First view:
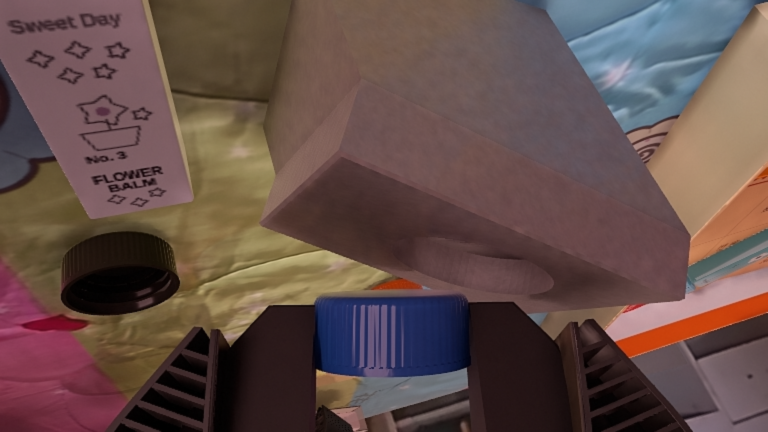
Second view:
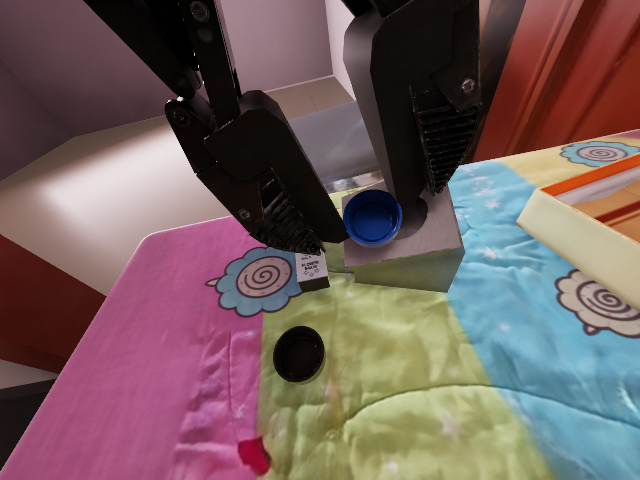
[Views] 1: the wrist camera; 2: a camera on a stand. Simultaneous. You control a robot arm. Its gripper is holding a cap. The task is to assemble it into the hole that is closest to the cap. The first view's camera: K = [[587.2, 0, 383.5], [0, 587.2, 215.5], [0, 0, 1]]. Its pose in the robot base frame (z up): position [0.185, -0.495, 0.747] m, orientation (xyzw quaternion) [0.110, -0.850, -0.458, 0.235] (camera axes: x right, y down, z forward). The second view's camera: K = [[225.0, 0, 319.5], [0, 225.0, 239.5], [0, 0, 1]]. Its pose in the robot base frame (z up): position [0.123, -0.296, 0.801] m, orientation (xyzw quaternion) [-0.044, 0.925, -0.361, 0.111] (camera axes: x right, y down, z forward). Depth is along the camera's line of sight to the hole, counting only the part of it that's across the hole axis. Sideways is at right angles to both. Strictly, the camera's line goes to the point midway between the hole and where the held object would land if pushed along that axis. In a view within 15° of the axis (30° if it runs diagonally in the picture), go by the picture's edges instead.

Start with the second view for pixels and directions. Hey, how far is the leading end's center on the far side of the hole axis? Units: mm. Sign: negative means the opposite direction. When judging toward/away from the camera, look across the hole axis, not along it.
2.2
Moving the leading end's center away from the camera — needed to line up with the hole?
no
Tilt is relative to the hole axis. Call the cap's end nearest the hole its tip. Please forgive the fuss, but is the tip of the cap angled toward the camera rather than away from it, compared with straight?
No
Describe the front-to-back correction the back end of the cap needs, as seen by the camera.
Leaning away from the camera
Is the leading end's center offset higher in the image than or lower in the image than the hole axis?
lower
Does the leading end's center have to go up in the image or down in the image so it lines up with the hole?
up
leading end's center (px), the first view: [390, 292]
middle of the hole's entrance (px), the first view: [469, 268]
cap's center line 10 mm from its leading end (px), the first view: [391, 342]
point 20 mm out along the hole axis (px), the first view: [448, 364]
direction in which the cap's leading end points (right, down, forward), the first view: [-0.02, -1.00, 0.08]
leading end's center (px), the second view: [373, 223]
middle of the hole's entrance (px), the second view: [398, 213]
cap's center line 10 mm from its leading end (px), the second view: [371, 218]
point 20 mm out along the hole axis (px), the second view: [385, 200]
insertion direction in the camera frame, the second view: [0.60, 0.29, 0.75]
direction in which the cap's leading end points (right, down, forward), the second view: [0.28, 0.23, 0.93]
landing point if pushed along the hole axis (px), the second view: [379, 228]
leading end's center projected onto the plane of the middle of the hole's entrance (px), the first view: [401, 251]
